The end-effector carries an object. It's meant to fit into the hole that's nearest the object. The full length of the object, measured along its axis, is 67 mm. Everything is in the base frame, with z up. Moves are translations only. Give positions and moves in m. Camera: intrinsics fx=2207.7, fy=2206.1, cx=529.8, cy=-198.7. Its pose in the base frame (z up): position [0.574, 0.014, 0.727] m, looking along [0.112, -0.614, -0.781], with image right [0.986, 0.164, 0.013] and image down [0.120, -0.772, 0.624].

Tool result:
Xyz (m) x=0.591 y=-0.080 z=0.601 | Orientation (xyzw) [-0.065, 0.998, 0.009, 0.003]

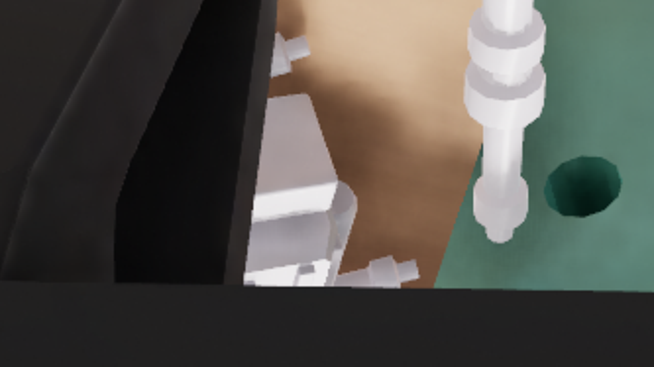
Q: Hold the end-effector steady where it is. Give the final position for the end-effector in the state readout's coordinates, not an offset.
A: x=0.591 y=-0.080 z=0.601

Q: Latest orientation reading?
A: [-0.065, 0.998, 0.009, 0.003]
